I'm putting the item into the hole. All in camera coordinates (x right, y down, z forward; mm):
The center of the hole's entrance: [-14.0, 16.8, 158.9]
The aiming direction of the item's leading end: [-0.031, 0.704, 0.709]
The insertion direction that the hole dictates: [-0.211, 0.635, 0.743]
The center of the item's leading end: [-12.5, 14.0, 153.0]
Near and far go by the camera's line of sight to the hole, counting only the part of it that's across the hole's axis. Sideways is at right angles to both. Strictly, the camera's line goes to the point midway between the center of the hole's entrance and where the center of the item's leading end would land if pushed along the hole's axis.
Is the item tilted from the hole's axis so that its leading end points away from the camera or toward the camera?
Toward
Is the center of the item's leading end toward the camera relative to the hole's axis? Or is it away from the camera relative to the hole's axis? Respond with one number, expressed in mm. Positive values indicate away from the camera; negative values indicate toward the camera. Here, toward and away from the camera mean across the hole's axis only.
-1.7
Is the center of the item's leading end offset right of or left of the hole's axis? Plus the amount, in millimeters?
0.4 mm right
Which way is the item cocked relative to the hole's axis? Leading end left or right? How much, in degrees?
11 degrees right
